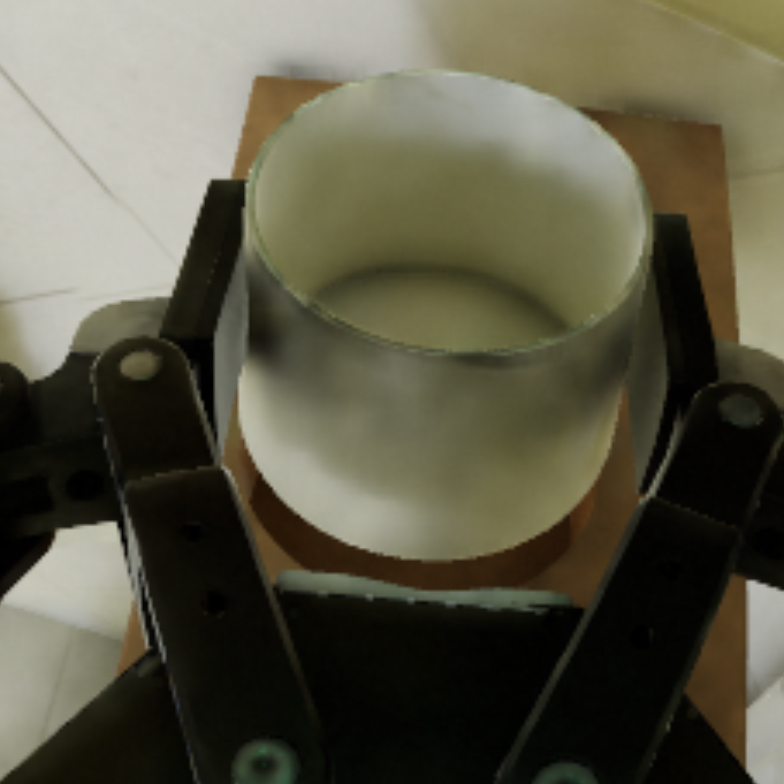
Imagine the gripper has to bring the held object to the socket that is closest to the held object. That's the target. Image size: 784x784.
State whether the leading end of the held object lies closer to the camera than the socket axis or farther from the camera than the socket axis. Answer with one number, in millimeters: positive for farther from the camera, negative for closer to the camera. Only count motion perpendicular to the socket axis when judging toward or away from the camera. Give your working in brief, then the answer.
Leading end at (426, 406), socket at (420, 450)
Gap along the axis ≈ 25.4 mm
Pushed straight in, it lands at (416, 477)
Its miss has a component of 27.0 px closer to the camera
Scale that way ≈ 4.79 px/mm
Offset = 27.0 / 4.79 = 5.6 mm
Answer: -5.6
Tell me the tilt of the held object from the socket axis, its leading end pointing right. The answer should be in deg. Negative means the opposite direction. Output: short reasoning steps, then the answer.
Leading end at (426, 406)
50 mm back along its center line: (444, 218)
If it were straight, that would be at (449, 212)
The difference has a component of 4.0 px left
At about 7.55 px/mm, that's 4.0 / 7.55 = 0.5 mm
Its tail end leans asin(0.5 / 50) = 1° that way, so its leading end points right
Answer: 1
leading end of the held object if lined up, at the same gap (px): (429, 377)
